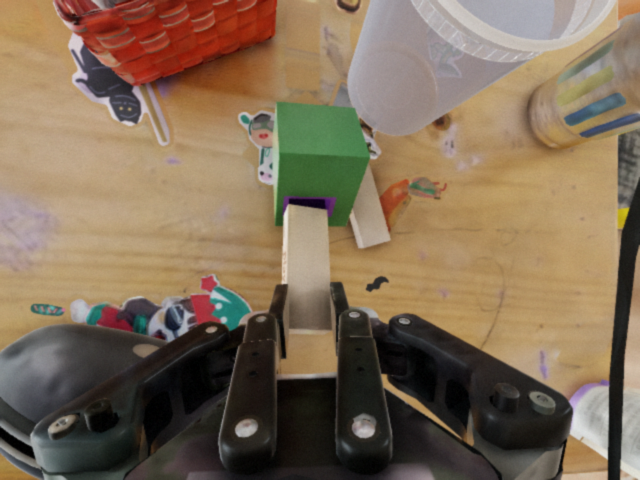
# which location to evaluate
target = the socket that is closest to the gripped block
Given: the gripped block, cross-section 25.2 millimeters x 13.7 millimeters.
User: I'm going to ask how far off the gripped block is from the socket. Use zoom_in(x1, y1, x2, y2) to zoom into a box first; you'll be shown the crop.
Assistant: zoom_in(210, 180, 410, 380)
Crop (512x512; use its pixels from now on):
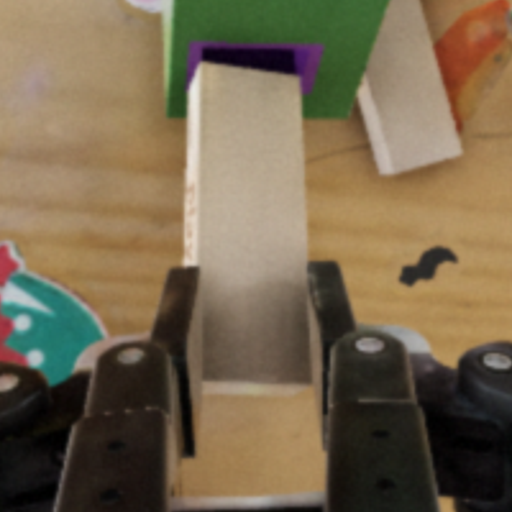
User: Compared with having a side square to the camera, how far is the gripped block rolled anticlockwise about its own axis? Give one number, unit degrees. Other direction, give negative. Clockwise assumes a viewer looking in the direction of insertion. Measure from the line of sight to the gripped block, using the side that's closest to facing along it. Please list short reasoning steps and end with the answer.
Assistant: Across its leading end, its midline runs from (194, 75) to (291, 89)
Square to the camera, that would run from (193, 82) to (294, 82)
So it's rolled about 15° clockwise
Answer: -15
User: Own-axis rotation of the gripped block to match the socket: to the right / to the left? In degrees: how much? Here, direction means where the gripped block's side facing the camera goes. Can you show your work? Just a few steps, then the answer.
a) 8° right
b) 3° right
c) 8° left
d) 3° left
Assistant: Across its leading end, its midline runs from (194, 75) to (291, 89)
Matched to the socket, that would run from (193, 79) to (293, 85)
So it's rolled about 8° to the right
Answer: c
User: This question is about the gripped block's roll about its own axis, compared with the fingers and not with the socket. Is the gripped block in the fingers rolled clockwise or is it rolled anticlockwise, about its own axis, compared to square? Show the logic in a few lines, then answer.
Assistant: Across its leading end, its midline runs from (194, 75) to (291, 89)
Square in the fingers, that would run from (193, 83) to (294, 81)
So it's rolled about 17° clockwise
Answer: Clockwise
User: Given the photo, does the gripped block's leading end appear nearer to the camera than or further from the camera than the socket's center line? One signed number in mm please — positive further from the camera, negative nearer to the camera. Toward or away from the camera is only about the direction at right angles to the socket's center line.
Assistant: -0.3
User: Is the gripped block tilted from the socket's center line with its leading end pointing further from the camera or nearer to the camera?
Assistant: Nearer
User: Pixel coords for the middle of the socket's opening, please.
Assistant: (253, 69)
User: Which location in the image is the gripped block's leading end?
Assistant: (243, 82)
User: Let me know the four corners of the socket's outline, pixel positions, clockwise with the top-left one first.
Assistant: (202, 47), (310, 49), (299, 89), (198, 88)
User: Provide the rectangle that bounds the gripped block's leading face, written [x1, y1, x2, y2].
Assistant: [188, 60, 300, 102]
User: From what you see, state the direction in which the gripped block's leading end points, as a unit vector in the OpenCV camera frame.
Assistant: [-0.03, -0.90, 0.44]
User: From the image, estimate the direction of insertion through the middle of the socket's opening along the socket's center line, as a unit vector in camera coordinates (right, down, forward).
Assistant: [-0.11, -0.81, 0.57]
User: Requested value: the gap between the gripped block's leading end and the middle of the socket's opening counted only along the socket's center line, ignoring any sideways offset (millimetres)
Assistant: 4.3 mm
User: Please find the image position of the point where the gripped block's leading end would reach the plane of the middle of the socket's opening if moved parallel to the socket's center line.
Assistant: (242, 69)
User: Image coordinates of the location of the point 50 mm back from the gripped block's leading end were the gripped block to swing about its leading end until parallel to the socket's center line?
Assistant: (263, 261)
